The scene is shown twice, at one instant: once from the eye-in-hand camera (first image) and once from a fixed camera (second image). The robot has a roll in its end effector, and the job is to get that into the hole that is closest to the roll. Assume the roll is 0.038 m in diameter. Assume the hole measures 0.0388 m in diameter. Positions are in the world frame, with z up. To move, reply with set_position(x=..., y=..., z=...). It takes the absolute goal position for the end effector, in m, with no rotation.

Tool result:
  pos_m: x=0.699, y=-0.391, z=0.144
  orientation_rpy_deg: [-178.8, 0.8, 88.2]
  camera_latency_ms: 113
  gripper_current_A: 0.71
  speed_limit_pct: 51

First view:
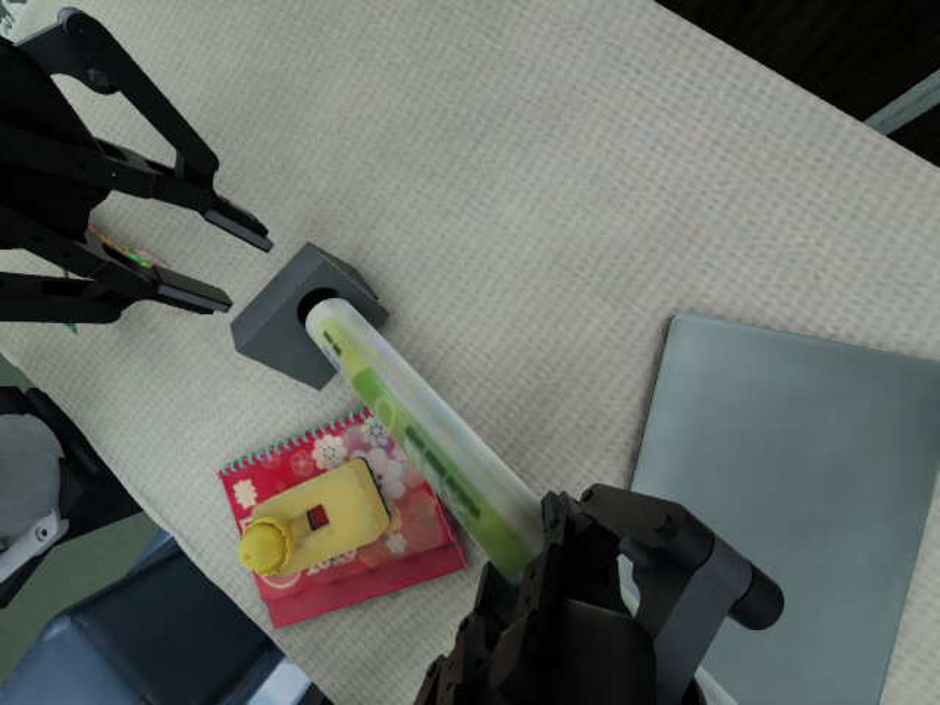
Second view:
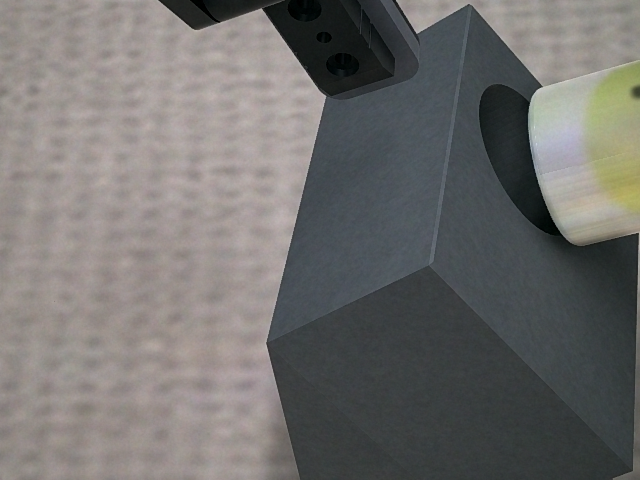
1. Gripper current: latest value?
0.71 A
